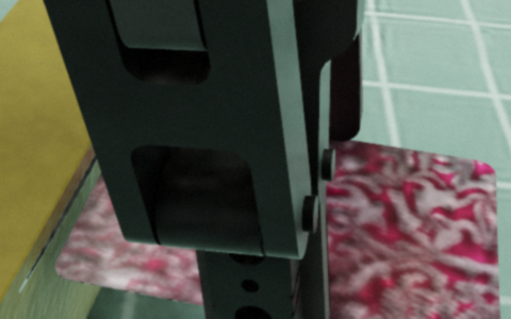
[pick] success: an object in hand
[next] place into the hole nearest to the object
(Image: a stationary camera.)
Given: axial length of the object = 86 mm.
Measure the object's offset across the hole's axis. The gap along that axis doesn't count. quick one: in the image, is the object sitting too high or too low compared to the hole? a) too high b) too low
a
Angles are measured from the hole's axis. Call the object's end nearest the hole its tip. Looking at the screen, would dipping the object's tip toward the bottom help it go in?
No
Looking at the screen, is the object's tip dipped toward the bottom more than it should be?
Yes
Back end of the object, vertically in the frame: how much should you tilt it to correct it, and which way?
4°, down
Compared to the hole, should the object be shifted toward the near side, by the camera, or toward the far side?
Toward the near side, 3 mm.
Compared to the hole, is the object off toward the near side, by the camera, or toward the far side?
Toward the far side, 3 mm.
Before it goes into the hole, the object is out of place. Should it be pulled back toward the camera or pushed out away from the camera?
Pulled back
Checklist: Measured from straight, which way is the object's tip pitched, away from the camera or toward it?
The tip is pitched 2° away from the camera.
